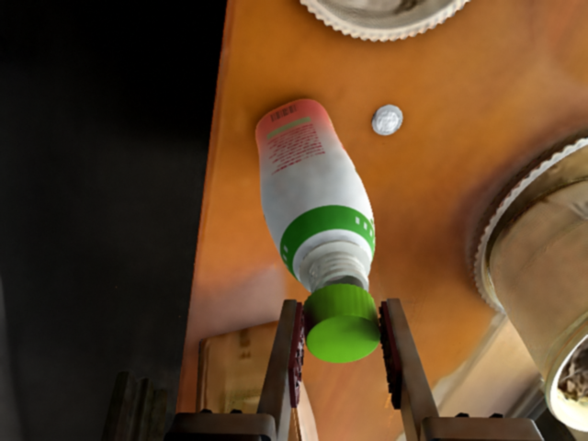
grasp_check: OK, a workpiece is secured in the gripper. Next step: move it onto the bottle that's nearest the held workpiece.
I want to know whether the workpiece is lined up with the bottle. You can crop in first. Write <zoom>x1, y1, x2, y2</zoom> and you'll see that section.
<zoom>280, 250, 400, 370</zoom>
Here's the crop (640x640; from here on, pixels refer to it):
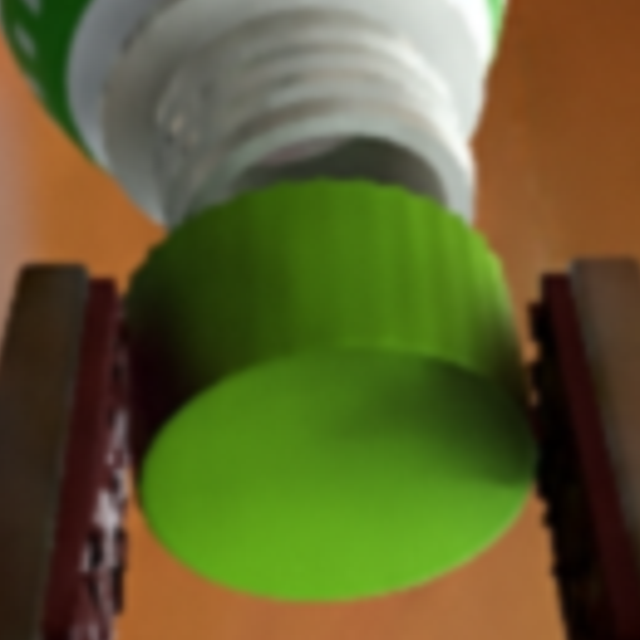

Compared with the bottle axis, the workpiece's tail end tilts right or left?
left

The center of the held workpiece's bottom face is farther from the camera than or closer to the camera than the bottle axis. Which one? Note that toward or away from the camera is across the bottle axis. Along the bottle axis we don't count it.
farther

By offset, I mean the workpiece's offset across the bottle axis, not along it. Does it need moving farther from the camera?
No.

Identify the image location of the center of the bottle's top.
(327, 227)

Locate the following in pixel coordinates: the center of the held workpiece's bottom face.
(311, 318)

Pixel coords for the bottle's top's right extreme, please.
(473, 188)

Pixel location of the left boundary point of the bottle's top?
(182, 265)

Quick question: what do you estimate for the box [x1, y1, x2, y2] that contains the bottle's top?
[180, 113, 475, 332]

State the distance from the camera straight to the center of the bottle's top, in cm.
18.7 cm

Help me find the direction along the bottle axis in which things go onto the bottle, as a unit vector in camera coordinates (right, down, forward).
[-0.11, -0.55, 0.83]

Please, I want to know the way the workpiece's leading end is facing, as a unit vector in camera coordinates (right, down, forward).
[-0.04, -0.58, 0.81]

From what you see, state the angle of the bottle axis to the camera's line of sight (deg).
46

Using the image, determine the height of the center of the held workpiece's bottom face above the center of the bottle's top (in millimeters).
8.2

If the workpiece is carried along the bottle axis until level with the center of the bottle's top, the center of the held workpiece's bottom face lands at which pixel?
(292, 246)
